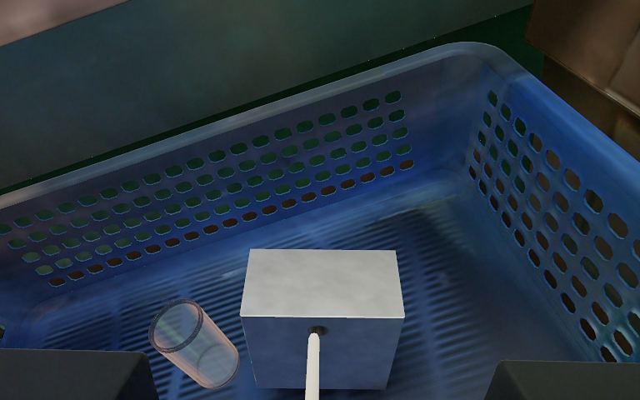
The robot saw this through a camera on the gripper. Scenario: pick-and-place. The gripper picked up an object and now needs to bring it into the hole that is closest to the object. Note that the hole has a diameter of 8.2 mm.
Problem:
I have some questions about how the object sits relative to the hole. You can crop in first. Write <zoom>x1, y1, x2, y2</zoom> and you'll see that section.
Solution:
<zoom>230, 250, 380, 400</zoom>
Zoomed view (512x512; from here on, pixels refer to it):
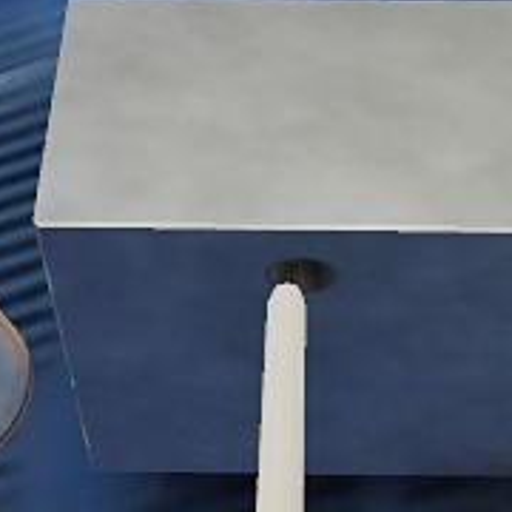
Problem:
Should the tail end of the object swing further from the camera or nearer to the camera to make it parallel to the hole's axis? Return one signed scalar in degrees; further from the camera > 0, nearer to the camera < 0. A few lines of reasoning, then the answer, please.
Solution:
Leading end at (287,291)
20 mm back along its center line: (281,443)
If it were straight, that would be at (283,453)
The difference has a component of 8.3 px nearer to the camera
At about 3.7 px/mm, that's 8.3 / 3.7 = 2.2 mm
Its tail end leans asin(2.2 / 20) = 6° that way, so its leading end points further from the camera
Answer: 6
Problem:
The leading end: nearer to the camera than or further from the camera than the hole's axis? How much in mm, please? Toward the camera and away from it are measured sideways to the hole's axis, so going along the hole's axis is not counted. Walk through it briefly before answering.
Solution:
Leading end at (287,291), hole at (302,275)
Gap along the axis ≈ 5.1 mm
Pushed straight in, it lands at (287,254)
Its miss has a component of 21.1 px nearer to the camera
Scale that way ≈ 3.98 px/mm
Offset = 21.1 / 3.98 = 5.3 mm
Answer: nearer, 5.3 mm
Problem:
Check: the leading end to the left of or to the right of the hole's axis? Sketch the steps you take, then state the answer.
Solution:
Leading end at (287,291), hole at (302,275)
Gap along the axis ≈ 5.1 mm
Pushed straight in, it lands at (287,254)
Its miss has a component of 14.6 px to the left
Scale that way ≈ 7.84 px/mm
Offset = 14.6 / 7.84 = 1.9 mm
Answer: left
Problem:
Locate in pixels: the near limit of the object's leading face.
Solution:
(287,281)
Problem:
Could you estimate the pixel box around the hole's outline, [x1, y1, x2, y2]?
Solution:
[270, 259, 333, 291]
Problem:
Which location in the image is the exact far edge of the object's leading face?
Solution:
(286,301)
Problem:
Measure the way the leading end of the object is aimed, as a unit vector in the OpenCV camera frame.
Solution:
[0.02, -0.62, 0.79]
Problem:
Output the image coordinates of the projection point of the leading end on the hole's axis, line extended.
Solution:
(301,312)
